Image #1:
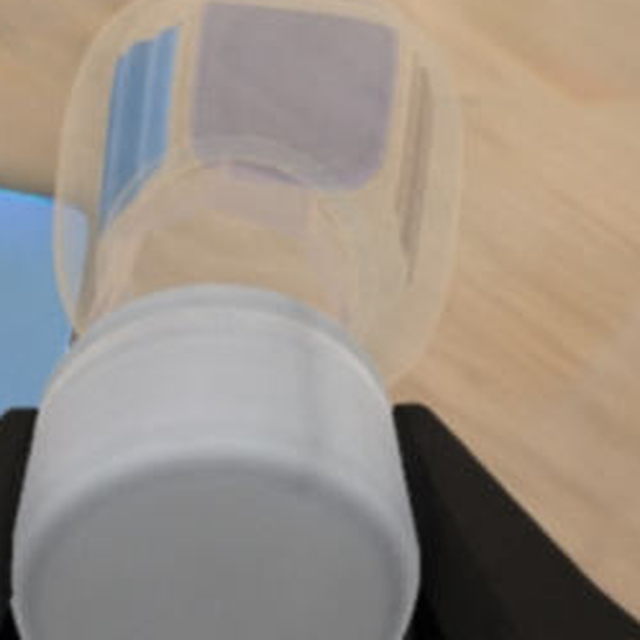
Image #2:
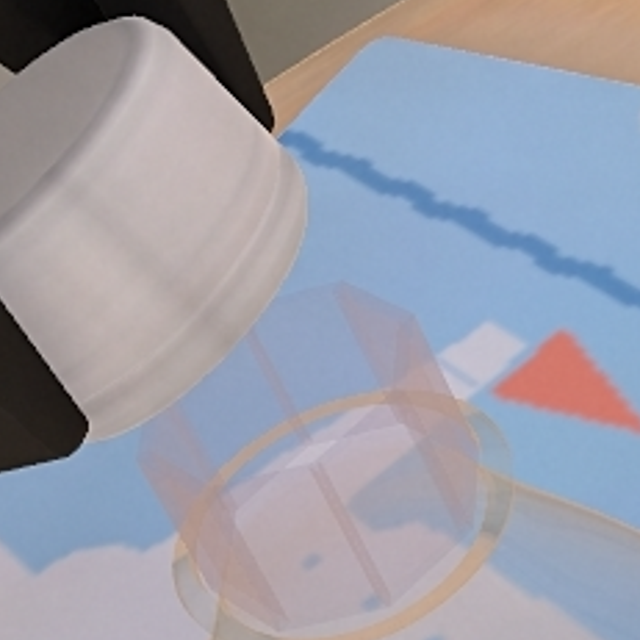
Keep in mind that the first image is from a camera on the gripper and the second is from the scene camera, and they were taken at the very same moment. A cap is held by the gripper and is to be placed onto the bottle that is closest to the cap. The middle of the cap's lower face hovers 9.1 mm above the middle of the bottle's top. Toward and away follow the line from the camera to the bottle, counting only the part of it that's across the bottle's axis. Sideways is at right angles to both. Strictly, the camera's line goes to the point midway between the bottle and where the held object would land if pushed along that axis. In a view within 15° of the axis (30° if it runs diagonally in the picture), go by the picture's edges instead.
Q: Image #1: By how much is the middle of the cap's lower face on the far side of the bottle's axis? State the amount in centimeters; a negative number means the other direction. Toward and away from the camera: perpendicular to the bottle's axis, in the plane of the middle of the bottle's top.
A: 0.50

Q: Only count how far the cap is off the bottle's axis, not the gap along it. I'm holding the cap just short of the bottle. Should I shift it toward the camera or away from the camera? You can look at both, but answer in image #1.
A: I should shift it toward the camera.

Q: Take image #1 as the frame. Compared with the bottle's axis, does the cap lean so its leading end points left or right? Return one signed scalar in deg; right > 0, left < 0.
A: -10

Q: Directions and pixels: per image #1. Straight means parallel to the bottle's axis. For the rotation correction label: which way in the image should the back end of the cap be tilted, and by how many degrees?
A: Left, 10°

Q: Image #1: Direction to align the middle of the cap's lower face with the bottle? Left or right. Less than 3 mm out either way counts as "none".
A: none

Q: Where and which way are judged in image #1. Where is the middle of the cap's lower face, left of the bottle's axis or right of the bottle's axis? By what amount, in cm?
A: right, 0.20 cm

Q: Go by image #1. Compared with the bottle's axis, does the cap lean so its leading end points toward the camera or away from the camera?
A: toward

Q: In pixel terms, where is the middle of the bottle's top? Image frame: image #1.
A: (217, 324)

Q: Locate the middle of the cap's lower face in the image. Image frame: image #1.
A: (215, 411)

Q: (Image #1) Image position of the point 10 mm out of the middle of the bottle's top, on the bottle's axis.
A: (207, 359)

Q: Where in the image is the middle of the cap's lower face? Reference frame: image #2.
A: (183, 312)

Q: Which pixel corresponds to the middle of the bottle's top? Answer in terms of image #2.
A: (275, 386)

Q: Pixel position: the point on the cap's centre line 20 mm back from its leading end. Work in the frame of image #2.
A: (21, 158)

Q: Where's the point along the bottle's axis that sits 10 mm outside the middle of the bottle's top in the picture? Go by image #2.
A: (231, 302)

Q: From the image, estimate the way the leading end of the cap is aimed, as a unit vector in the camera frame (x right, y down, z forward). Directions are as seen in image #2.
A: [0.64, 0.66, 0.39]

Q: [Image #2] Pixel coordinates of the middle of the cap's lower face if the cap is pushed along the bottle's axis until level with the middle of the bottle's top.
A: (223, 386)

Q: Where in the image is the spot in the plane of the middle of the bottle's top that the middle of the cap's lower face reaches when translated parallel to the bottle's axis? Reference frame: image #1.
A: (224, 376)

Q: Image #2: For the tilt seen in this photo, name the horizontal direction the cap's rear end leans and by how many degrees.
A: Left, 17°

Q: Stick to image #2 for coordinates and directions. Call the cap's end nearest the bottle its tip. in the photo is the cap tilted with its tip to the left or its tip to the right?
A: right
